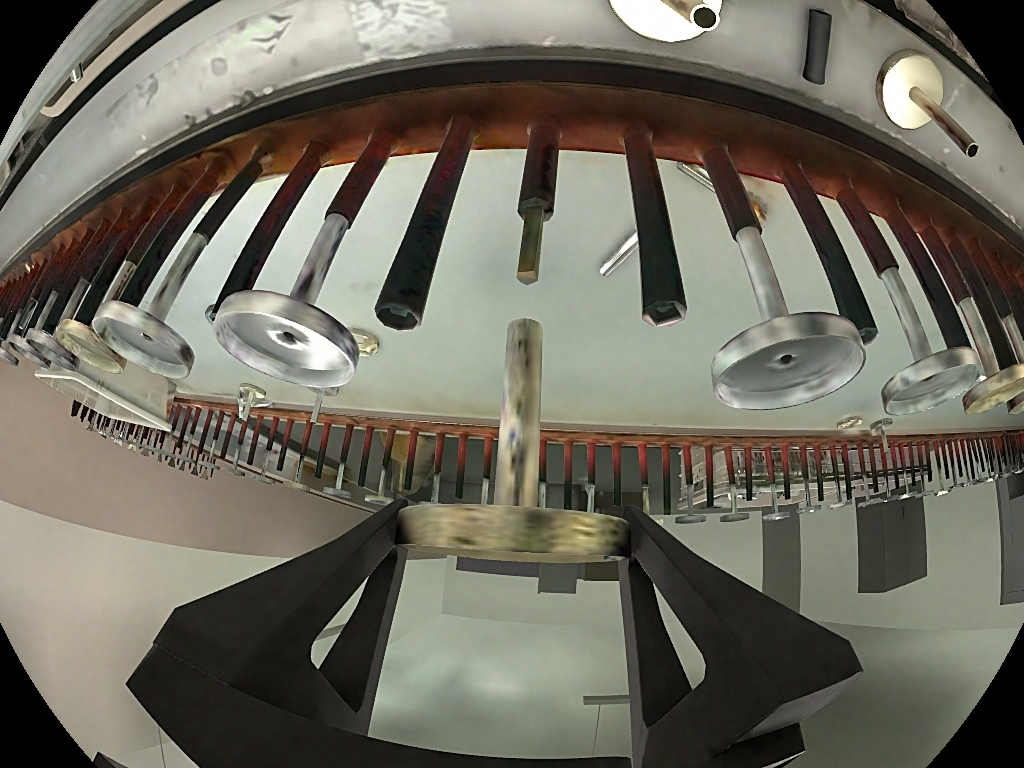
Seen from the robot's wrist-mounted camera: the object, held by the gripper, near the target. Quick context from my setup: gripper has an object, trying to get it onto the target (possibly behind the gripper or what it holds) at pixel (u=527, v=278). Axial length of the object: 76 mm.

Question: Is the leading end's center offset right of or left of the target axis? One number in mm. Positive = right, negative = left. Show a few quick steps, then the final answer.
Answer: Leading end at (525, 329), target at (527, 278)
Gap along the axis ≈ 21.5 mm
Pushed straight on, it lands at (528, 281)
Its miss has a component of 1.5 px right
Scale that way ≈ 2.64 px/mm
Offset = 1.5 / 2.64 = 0.6 mm
=> 0.6

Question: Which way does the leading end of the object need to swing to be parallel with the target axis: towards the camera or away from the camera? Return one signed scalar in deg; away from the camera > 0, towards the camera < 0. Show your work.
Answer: If it were straight, the object would be seen about 58° from end-on
It's seen about 54° from end-on
Its tail end leans 58 - 54 = 4° towards the camera, so its leading end points away from the camera
=> -4

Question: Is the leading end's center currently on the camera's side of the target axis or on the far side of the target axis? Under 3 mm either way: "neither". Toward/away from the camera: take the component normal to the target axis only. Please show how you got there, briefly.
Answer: Leading end at (525, 329), target at (527, 278)
Gap along the axis ≈ 21.5 mm
Pushed straight on, it lands at (528, 281)
Its miss has a component of 3.0 px away from the camera
Scale that way ≈ 1.67 px/mm
Offset = 3.0 / 1.67 = 1.8 mm
=> neither

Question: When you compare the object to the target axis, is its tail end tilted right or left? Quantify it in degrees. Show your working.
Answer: Leading end at (525, 329)
50 mm back along its center line: (517, 468)
If it were straight, that would be at (514, 471)
The difference has a component of 3.2 px right
At about 3.37 px/mm, that's 3.2 / 3.37 = 0.9 mm
Its tail end leans asin(0.9 / 50) = 1° that way, so its leading end points left
=> right, 1°

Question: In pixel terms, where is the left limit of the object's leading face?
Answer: (507, 328)

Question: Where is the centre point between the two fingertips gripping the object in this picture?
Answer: (514, 520)

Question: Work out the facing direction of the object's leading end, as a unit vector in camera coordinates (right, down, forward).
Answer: [0.06, -0.88, 0.47]

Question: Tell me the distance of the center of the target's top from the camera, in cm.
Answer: 14.8 cm
